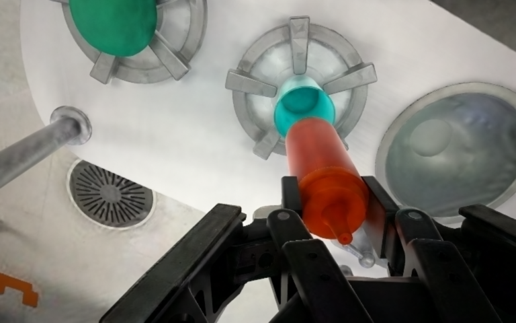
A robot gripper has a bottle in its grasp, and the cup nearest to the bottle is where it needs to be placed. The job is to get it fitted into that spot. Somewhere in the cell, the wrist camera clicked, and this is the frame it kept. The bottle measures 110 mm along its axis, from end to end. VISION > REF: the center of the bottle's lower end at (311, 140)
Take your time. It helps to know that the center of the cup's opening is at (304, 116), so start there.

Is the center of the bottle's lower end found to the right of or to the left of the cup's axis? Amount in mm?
right, 1 mm
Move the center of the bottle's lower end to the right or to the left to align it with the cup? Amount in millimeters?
left, 1 mm
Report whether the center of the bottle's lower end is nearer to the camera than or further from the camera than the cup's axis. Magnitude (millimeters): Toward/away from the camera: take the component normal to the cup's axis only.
further, 4 mm
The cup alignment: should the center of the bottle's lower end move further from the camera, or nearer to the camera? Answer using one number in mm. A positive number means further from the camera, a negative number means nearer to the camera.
-4
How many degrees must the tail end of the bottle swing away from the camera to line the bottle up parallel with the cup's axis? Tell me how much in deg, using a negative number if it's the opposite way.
-2
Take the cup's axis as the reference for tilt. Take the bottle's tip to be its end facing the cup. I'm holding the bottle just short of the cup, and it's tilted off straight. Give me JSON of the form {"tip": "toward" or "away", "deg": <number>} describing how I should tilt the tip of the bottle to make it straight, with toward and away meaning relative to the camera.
{"tip": "away", "deg": 2}
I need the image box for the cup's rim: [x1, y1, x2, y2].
[275, 88, 333, 143]
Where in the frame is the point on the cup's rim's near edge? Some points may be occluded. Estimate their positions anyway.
(297, 88)
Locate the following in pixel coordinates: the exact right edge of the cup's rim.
(333, 109)
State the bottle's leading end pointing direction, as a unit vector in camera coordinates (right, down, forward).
[0.06, -0.45, 0.89]
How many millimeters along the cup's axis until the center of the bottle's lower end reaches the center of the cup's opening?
42 mm
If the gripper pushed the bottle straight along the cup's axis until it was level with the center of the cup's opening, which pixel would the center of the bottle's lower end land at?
(306, 120)
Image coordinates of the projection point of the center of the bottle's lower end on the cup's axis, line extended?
(308, 135)
